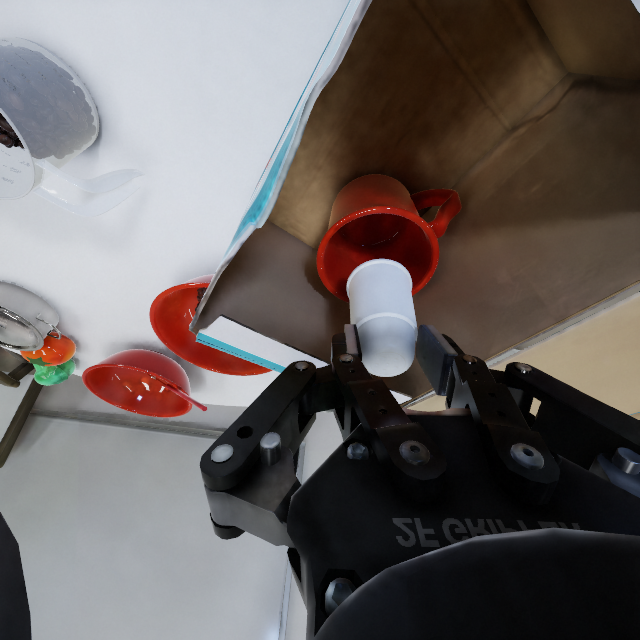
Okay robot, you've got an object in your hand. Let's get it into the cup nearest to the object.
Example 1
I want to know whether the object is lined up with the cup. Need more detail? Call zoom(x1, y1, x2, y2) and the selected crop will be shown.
zoom(230, 140, 530, 440)
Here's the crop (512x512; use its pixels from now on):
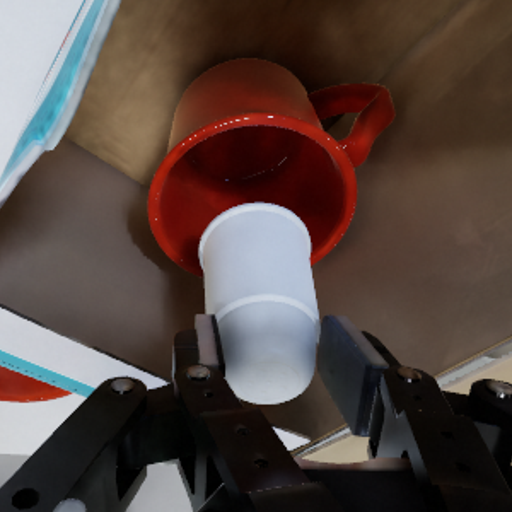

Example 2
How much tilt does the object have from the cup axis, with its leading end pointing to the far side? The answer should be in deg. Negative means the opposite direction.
+5

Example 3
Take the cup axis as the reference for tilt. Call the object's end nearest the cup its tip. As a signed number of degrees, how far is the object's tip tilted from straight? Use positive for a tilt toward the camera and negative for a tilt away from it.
-5°

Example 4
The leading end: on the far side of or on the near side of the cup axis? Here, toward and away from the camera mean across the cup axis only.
Far side
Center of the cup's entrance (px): [249, 213]
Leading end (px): [253, 248]
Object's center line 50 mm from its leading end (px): [262, 333]
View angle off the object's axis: 36°
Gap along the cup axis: 20.1 mm
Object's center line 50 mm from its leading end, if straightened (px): [262, 341]
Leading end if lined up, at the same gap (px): [252, 242]
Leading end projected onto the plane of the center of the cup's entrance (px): [250, 219]
